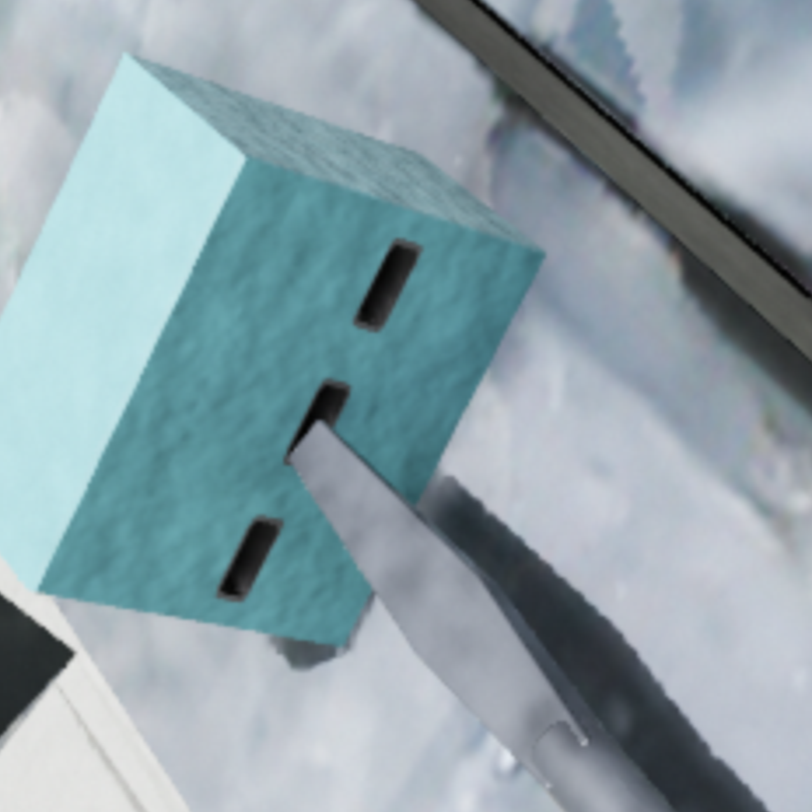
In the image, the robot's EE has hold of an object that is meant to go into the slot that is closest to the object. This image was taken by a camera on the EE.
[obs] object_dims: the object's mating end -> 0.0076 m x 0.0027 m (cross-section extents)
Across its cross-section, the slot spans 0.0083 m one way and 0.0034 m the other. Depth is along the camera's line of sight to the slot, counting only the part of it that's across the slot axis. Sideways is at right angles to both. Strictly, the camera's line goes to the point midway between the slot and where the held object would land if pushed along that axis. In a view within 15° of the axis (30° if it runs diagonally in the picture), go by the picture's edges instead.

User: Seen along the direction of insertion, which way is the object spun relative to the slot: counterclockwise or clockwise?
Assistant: It's spun clockwise.
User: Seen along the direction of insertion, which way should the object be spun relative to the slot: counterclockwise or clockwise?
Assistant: It should be spun counterclockwise.
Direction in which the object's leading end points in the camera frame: [-0.48, -0.51, 0.71]
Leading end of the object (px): [305, 439]
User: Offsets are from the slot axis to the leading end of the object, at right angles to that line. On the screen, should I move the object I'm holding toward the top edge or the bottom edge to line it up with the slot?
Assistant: top
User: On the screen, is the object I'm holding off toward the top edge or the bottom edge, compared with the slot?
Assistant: bottom
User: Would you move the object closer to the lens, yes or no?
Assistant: No
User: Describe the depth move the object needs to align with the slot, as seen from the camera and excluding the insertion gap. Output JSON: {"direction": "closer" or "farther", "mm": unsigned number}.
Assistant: {"direction": "farther", "mm": 2}
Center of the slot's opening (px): [317, 424]
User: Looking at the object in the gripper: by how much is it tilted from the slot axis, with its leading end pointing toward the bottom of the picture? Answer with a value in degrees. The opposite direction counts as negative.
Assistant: -4
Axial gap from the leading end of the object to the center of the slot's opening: 3 mm
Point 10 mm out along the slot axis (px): [369, 475]
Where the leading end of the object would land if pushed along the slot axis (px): [290, 424]
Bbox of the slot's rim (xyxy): [285, 383, 349, 464]
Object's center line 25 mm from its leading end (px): [430, 587]
